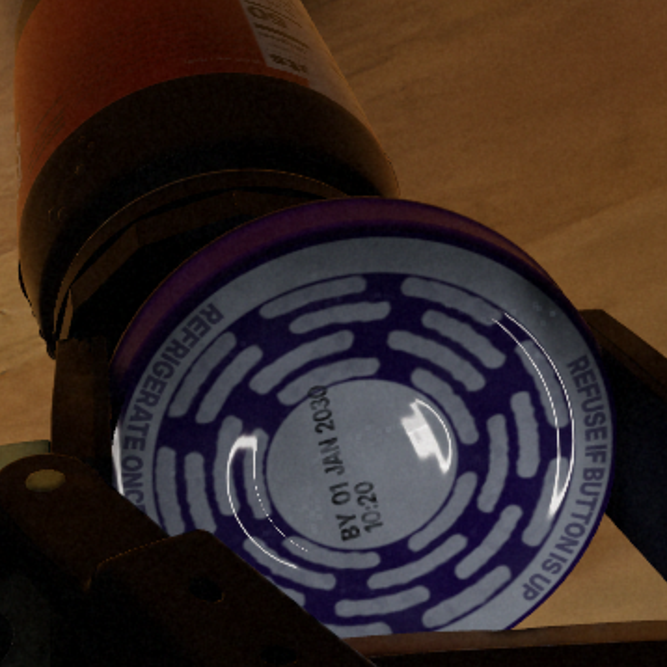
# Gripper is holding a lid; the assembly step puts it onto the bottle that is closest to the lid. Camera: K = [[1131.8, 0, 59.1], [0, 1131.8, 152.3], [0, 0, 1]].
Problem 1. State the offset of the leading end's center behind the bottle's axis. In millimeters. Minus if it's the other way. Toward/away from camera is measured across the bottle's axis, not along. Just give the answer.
-9.7

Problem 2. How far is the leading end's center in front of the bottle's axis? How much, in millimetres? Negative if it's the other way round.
9.7

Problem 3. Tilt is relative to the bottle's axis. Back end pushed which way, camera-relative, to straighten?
Away from the camera.

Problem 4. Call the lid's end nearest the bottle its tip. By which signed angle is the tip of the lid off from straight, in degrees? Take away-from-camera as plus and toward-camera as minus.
+14°

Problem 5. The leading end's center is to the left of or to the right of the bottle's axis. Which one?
Right

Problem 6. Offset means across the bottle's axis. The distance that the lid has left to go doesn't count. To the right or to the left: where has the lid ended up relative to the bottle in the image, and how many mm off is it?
To the right, 11.1 mm
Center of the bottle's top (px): (244, 371)
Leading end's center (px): (344, 433)
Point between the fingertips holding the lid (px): (314, 368)
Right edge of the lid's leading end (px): (590, 357)
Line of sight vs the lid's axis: 33°
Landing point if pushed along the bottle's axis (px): (298, 306)
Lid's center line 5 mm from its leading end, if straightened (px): (355, 460)
